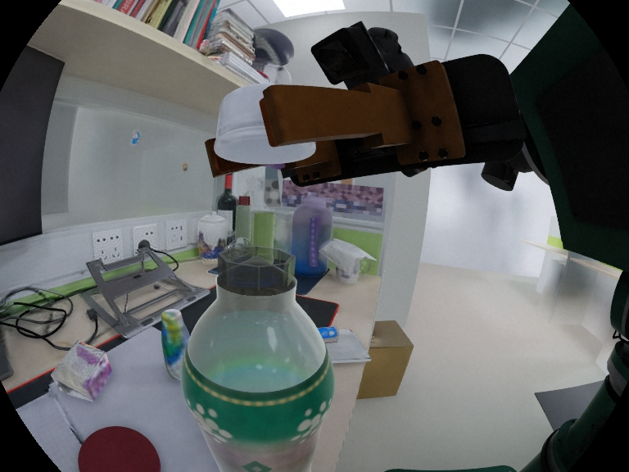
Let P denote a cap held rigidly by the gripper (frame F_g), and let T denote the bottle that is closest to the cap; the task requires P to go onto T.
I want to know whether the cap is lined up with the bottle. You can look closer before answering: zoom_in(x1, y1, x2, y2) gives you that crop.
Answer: zoom_in(130, 90, 380, 340)
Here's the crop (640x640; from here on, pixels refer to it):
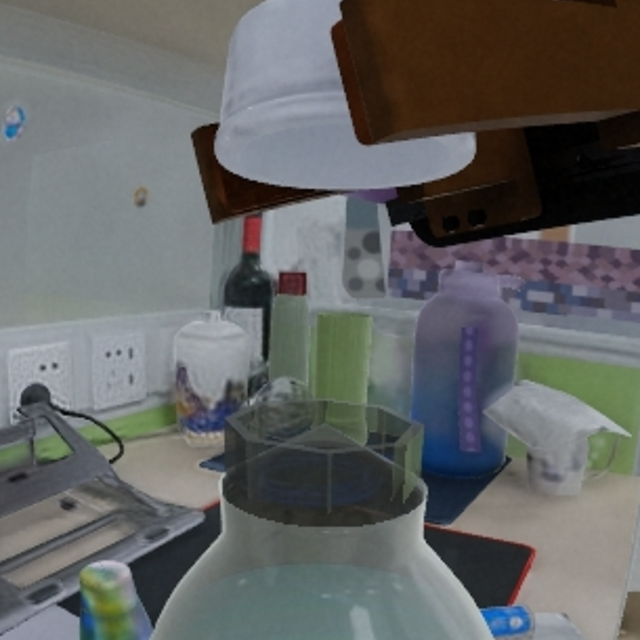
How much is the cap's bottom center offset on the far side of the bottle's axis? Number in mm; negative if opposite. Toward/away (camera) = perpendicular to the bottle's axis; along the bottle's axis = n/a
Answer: -1.7
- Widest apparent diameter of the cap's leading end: 261 px
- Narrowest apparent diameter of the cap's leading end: 77 px
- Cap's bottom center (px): [344, 160]
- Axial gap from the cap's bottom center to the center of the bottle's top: 31.6 mm
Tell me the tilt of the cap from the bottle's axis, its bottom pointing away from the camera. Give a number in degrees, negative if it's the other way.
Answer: -7.7
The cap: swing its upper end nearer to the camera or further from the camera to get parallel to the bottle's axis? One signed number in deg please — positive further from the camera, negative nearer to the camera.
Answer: -7.7
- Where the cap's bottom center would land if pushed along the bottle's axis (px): [327, 425]
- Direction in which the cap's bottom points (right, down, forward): [0.01, 1.00, 0.06]
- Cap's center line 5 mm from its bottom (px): [346, 120]
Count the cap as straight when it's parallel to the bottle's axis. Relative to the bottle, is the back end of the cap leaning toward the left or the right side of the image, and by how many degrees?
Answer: Toward the left side, 3.9 degrees
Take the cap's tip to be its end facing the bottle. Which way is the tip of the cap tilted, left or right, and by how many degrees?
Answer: Right, 3.9 degrees
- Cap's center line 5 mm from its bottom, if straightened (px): [349, 119]
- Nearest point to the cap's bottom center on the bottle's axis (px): [341, 162]
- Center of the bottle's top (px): [325, 421]
